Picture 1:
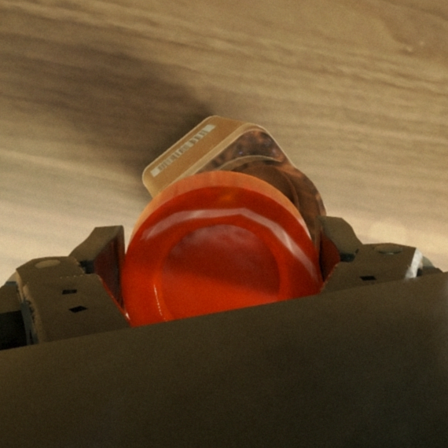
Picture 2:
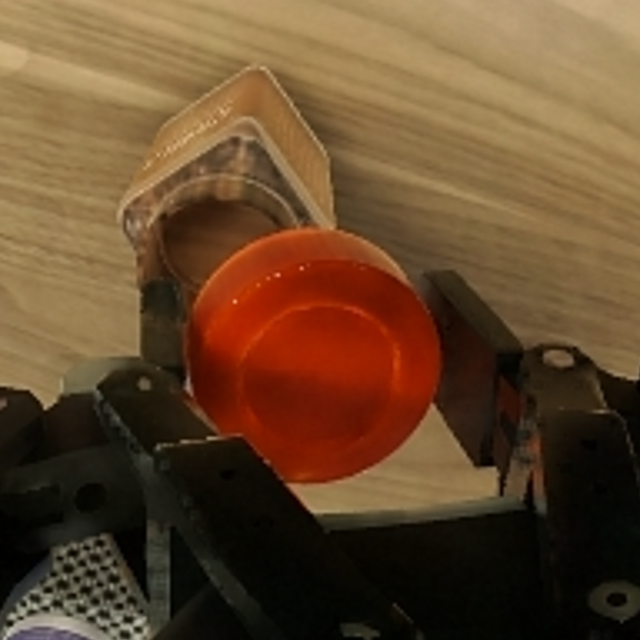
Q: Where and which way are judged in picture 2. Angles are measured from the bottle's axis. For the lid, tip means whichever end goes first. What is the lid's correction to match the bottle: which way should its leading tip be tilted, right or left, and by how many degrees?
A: Right, 9 degrees
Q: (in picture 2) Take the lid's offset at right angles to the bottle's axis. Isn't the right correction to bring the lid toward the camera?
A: No
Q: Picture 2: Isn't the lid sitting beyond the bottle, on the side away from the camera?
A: No
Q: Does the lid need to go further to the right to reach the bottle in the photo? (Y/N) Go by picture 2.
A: N
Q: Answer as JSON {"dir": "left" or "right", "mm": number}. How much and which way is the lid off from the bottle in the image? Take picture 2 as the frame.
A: {"dir": "right", "mm": 18.6}
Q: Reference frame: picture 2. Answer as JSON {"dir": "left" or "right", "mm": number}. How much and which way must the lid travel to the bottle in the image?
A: {"dir": "left", "mm": 18.6}
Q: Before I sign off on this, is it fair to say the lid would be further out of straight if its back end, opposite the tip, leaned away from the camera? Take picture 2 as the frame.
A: No
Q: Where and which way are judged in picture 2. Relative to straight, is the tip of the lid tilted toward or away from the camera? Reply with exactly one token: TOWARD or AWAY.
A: AWAY
